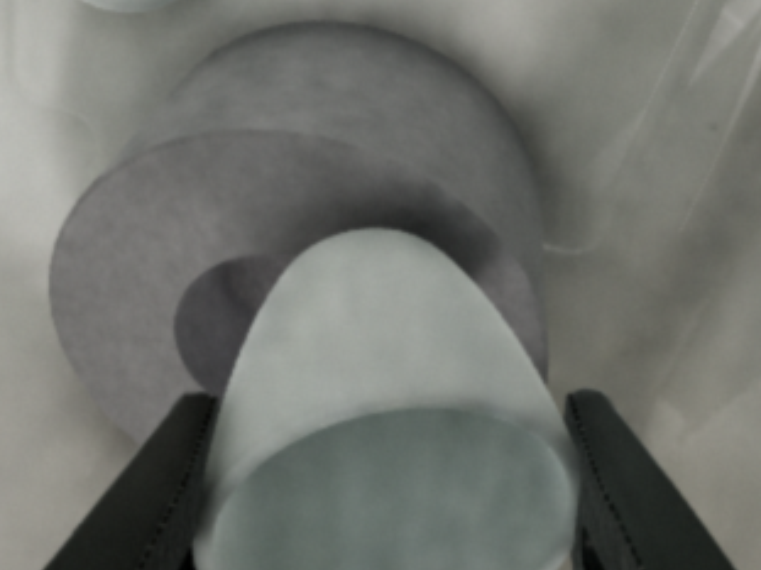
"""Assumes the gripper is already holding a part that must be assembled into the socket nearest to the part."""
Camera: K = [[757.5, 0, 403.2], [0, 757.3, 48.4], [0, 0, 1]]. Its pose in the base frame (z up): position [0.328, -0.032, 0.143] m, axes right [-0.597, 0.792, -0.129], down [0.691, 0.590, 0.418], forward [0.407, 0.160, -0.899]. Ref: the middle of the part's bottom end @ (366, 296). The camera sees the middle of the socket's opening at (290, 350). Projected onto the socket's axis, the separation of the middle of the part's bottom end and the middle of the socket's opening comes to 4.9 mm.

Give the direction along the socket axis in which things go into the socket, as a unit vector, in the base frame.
[0.00, 0.00, -1.00]
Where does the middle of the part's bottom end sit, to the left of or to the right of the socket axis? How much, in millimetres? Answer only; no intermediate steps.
Right, 9.4 mm
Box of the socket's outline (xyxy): [173, 254, 409, 434]
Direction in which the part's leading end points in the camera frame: [-0.14, -0.42, 0.90]
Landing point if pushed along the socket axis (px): (371, 275)
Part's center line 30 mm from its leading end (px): (389, 476)
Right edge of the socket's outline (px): (405, 384)
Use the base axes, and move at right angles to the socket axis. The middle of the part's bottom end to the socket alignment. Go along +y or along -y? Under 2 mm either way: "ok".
ok
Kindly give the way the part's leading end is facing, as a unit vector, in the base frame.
[0.16, -0.21, -0.96]
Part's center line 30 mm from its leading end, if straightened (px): (322, 475)
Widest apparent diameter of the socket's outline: 241 px
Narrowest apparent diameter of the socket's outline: 172 px
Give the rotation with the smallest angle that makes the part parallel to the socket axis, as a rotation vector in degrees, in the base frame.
[12, 9, 0]
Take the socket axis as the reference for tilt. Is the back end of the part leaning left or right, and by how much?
Right, 15°
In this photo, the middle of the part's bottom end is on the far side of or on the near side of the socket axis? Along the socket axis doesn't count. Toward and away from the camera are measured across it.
Near side
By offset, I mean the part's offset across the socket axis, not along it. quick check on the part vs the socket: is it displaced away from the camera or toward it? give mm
toward the camera, 21.5 mm
